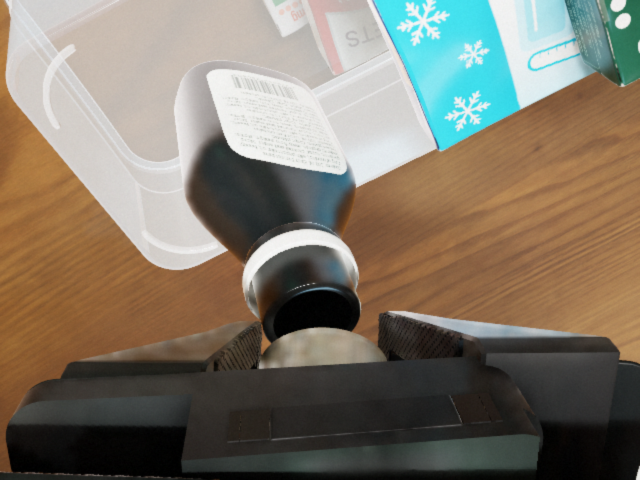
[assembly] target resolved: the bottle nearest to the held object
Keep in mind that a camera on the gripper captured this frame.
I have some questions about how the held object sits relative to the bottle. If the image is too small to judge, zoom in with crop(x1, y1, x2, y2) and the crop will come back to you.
crop(200, 220, 420, 440)
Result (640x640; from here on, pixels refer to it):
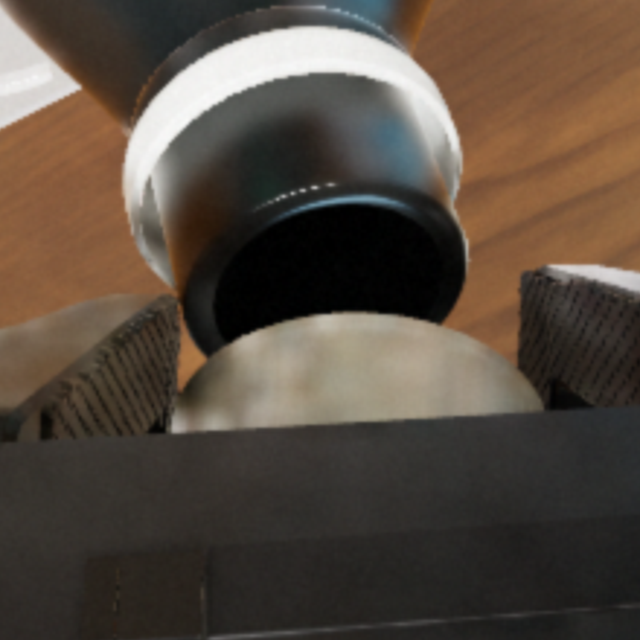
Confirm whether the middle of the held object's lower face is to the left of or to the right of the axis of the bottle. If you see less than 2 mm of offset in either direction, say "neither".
neither
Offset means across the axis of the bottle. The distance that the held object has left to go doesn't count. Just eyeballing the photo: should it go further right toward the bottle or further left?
It should go further right.
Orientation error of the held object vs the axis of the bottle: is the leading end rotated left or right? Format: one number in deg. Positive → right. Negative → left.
15
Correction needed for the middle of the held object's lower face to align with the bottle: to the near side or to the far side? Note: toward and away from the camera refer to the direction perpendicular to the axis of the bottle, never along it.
near side
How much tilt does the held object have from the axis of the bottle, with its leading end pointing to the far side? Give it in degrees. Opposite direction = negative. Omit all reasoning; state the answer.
0
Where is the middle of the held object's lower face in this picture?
(360, 435)
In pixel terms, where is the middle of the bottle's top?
(328, 292)
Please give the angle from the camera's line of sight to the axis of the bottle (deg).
47
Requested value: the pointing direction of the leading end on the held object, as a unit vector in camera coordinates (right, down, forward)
[0.02, -0.67, 0.74]
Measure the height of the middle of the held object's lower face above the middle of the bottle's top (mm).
11.9
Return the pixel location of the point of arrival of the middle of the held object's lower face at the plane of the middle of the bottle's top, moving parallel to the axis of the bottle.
(328, 331)
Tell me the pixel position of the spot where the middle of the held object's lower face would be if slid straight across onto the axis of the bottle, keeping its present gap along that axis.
(361, 396)
